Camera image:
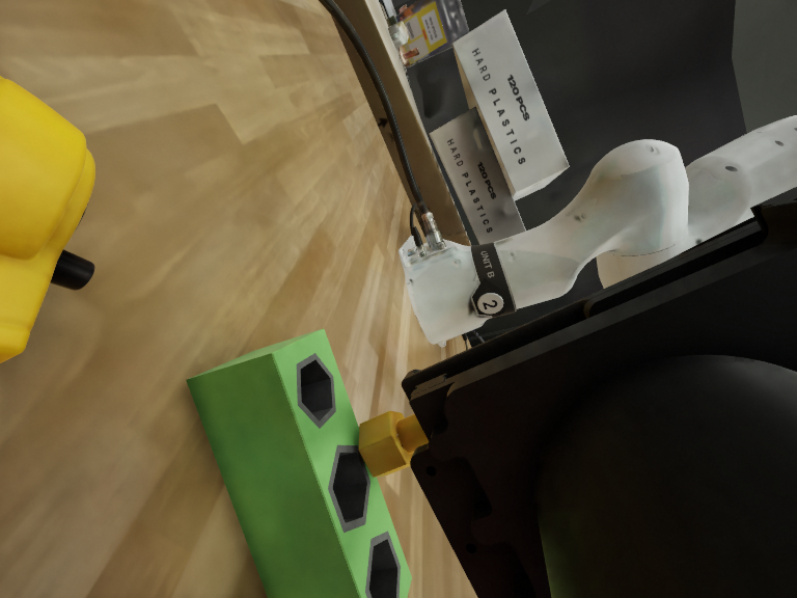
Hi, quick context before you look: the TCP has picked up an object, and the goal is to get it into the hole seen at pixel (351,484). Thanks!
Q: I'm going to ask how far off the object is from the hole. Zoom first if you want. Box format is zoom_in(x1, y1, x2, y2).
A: zoom_in(280, 350, 490, 560)
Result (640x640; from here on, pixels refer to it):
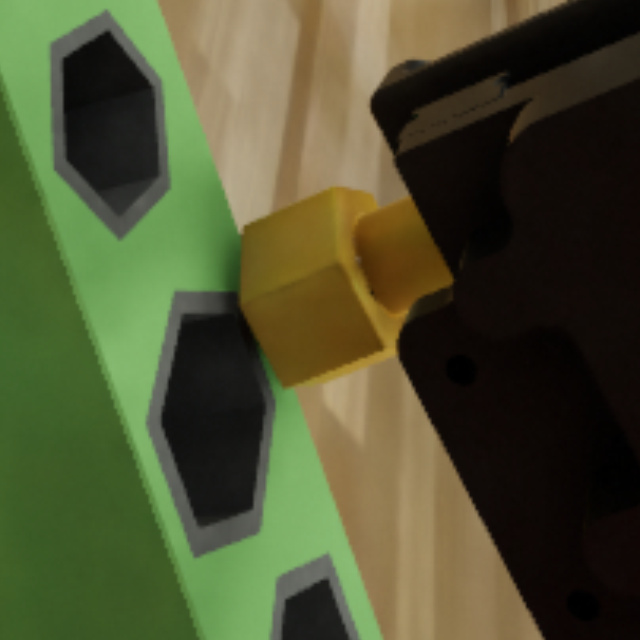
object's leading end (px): (282,304)
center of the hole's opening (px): (217,411)
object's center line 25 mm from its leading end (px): (416,249)
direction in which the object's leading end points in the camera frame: [-0.86, 0.45, 0.23]
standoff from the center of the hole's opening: 4.3 mm
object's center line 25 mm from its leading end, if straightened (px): (425,276)
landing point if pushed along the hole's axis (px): (259,309)
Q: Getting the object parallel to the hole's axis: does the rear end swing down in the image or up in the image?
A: down
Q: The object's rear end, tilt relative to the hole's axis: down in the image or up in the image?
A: up
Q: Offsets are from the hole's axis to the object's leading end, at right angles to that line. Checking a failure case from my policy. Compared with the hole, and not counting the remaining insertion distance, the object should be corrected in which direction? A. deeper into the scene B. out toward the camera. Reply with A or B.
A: B
